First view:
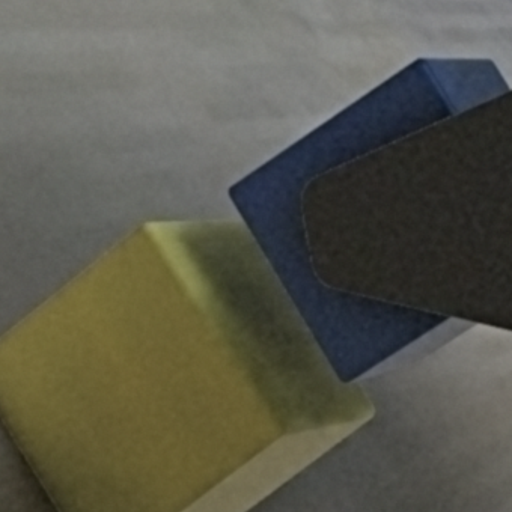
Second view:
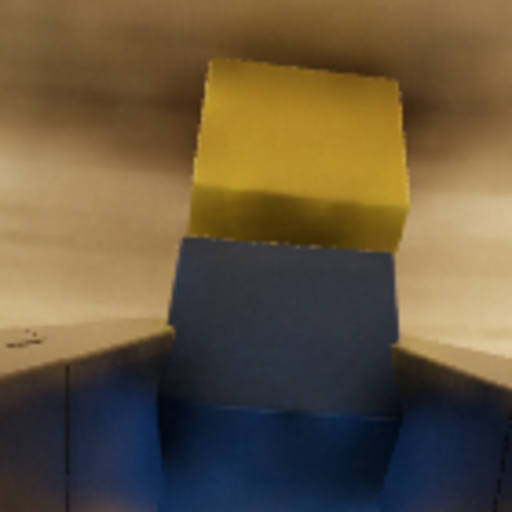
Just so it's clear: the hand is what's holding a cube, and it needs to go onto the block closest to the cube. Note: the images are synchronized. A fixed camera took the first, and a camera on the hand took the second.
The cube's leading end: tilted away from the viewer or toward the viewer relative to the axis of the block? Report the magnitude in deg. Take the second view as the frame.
4 deg away
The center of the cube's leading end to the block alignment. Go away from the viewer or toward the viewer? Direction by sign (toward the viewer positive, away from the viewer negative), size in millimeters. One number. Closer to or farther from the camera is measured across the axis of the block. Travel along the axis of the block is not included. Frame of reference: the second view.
0
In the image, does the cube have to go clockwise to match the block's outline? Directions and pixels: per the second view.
Yes.
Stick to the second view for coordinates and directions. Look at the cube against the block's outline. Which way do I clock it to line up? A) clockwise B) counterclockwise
A
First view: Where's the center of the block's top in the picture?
(267, 318)
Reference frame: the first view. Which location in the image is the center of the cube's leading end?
(322, 279)
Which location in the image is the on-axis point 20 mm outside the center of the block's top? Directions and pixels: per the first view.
(406, 210)
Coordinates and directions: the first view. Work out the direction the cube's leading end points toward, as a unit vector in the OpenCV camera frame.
[-0.79, 0.53, 0.32]
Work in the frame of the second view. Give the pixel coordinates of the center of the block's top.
(288, 270)
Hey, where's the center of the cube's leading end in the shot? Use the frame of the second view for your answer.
(280, 312)
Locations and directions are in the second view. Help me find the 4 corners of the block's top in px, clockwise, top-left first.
(191, 182), (413, 207), (372, 344), (176, 323)
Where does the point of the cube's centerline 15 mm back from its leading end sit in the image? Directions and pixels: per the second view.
(276, 402)
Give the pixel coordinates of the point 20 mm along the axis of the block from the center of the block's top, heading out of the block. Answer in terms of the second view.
(284, 392)
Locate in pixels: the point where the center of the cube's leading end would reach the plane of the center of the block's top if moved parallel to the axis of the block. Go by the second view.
(282, 268)
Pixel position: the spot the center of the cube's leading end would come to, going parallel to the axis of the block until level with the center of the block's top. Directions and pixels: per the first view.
(271, 319)
